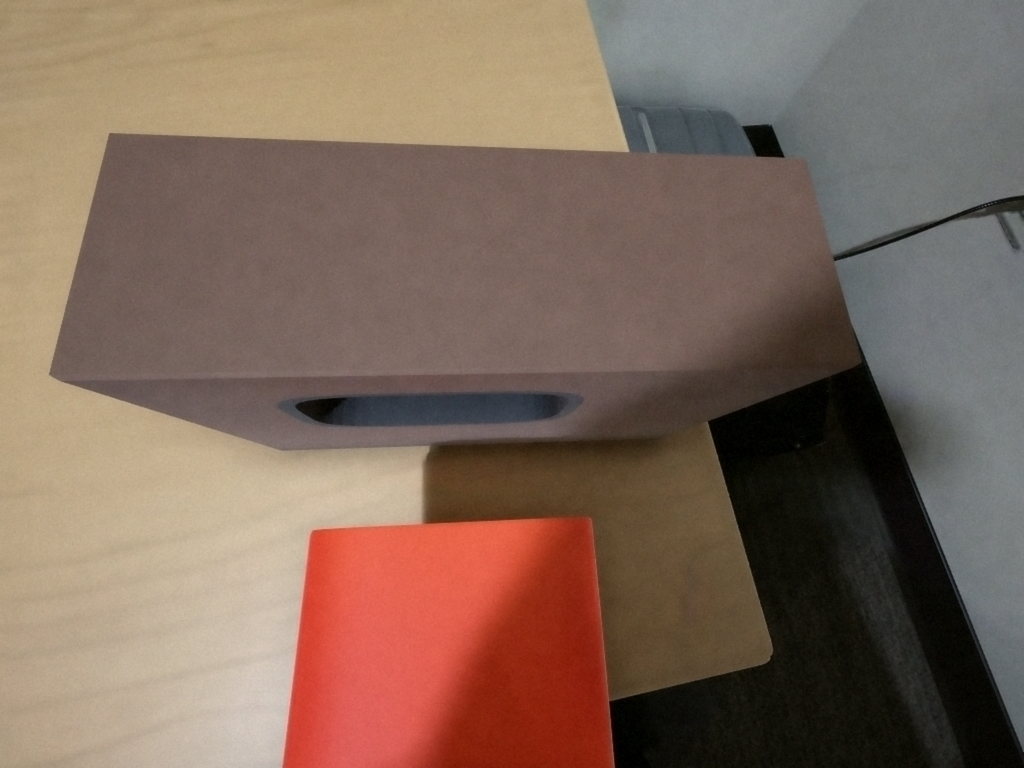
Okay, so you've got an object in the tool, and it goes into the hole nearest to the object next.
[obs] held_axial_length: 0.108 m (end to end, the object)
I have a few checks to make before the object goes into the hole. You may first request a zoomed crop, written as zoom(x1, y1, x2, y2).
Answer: zoom(230, 158, 840, 768)
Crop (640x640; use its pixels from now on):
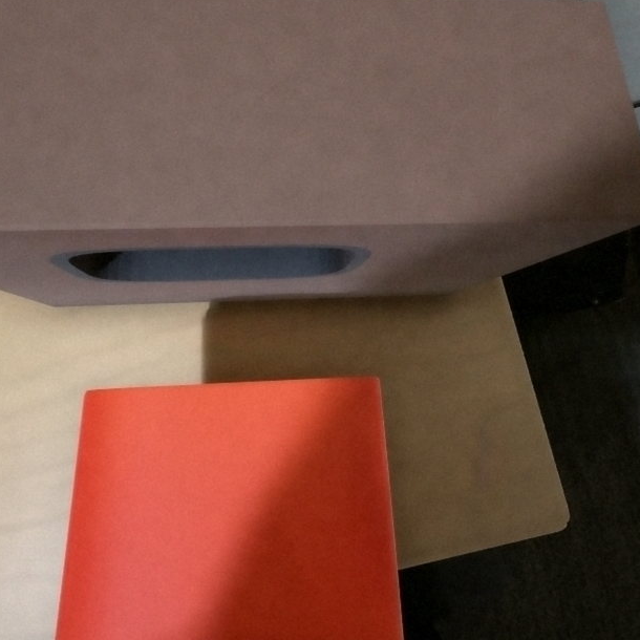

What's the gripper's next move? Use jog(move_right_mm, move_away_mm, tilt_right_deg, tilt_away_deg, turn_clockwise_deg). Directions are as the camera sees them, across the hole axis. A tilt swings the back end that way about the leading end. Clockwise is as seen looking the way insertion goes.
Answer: jog(-2.7, 2.0, 1, 5, 0)

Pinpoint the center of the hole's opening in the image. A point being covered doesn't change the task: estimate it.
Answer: (218, 266)

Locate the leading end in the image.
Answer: (237, 383)

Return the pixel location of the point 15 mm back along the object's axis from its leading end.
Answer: (236, 498)

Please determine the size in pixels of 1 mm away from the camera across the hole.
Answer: 1.3

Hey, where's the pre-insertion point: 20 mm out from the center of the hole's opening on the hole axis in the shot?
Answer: (218, 396)

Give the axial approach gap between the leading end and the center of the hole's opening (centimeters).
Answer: 1.82

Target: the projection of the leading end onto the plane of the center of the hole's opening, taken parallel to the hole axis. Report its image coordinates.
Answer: (235, 263)

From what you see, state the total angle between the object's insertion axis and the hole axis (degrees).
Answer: 5
